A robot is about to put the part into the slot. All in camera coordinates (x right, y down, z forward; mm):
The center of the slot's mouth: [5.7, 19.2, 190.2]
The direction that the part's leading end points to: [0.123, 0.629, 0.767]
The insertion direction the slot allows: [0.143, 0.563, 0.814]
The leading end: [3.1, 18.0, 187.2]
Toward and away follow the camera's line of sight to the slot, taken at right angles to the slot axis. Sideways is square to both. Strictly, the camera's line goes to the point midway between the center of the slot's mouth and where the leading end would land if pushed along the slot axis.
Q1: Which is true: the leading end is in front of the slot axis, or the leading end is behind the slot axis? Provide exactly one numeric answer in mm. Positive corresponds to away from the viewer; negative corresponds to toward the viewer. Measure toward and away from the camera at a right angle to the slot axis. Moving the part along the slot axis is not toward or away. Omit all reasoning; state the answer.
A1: 0
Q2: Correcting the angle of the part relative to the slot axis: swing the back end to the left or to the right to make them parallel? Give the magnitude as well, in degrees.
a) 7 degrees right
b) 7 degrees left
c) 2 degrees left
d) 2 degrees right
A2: c
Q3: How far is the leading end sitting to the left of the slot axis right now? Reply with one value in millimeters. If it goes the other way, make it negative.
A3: 2
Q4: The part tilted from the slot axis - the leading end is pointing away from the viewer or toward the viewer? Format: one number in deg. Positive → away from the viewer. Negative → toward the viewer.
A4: -4
